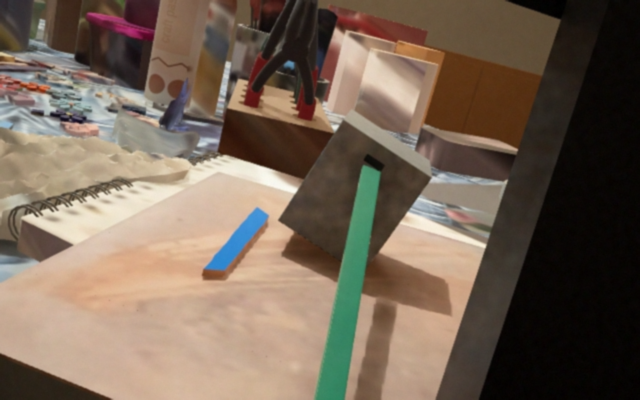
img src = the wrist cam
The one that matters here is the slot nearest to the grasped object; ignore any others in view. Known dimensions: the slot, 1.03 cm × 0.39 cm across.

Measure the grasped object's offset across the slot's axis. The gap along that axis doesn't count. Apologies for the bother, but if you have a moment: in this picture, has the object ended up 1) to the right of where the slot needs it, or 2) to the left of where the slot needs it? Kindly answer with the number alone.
2
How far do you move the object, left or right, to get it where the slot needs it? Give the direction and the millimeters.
0.9 mm right
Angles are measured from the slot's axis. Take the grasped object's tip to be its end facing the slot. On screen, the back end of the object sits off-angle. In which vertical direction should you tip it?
Up
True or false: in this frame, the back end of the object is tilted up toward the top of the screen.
False
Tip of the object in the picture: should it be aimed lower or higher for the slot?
lower
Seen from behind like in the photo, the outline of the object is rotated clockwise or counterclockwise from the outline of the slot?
counterclockwise
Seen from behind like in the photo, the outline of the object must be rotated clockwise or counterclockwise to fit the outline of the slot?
clockwise
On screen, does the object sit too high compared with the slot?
No
